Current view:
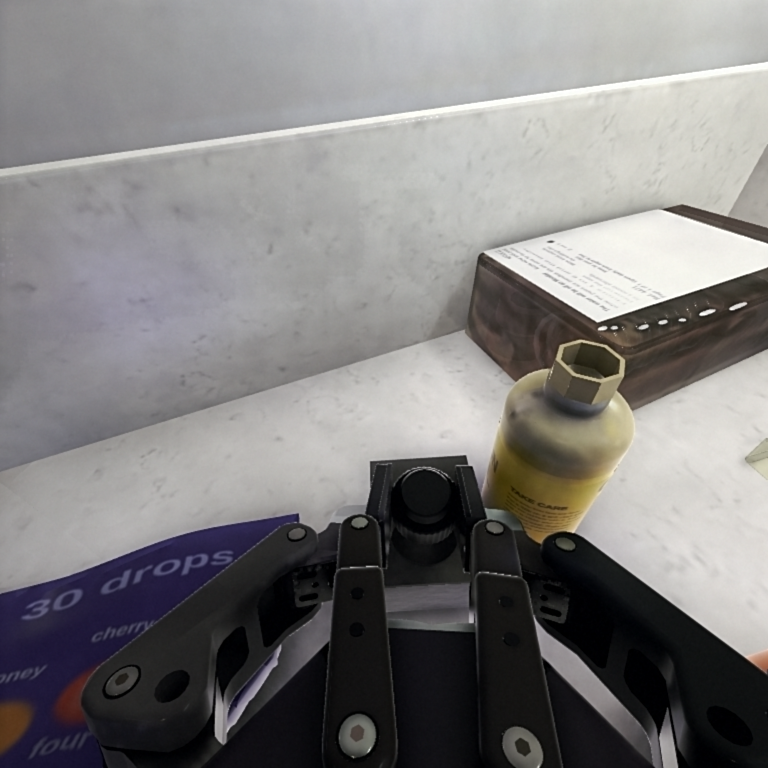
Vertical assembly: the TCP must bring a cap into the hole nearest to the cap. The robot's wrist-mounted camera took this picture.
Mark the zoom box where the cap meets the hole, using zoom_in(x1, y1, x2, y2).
zoom_in(340, 450, 480, 590)
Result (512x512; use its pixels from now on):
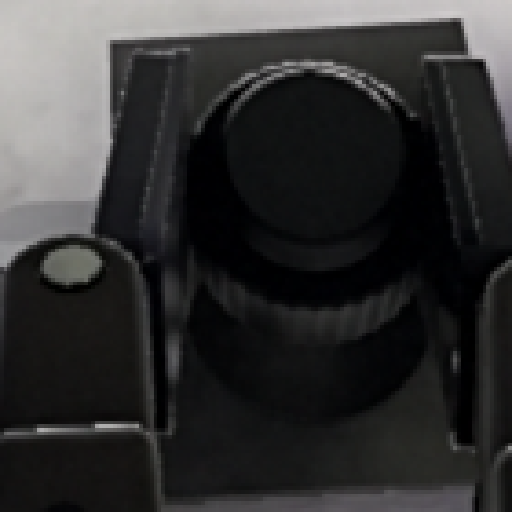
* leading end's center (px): (308, 221)
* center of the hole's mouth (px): (307, 291)
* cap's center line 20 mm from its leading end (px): (311, 153)
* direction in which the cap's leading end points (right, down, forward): [0.07, 0.61, 0.79]
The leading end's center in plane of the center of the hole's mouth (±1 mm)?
no
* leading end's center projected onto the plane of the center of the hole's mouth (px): (306, 274)
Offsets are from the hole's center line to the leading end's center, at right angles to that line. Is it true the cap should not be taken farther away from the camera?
Yes
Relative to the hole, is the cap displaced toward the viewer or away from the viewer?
Away from the viewer
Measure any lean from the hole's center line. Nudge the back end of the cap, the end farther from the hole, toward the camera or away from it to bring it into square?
Away from it
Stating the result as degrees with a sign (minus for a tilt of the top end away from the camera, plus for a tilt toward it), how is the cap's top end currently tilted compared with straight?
+8°
